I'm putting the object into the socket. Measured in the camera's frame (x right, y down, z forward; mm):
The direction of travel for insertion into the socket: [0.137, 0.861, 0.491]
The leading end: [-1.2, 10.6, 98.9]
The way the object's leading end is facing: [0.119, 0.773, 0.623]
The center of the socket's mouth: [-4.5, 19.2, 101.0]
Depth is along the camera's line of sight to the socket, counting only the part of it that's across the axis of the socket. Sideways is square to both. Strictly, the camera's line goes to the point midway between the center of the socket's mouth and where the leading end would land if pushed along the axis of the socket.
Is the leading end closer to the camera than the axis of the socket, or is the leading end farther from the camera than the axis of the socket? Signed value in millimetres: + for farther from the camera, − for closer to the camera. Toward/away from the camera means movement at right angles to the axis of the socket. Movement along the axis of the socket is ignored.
1.8
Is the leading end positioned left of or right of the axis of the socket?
right
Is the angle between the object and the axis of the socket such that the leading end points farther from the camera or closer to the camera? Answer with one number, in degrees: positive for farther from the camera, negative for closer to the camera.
9
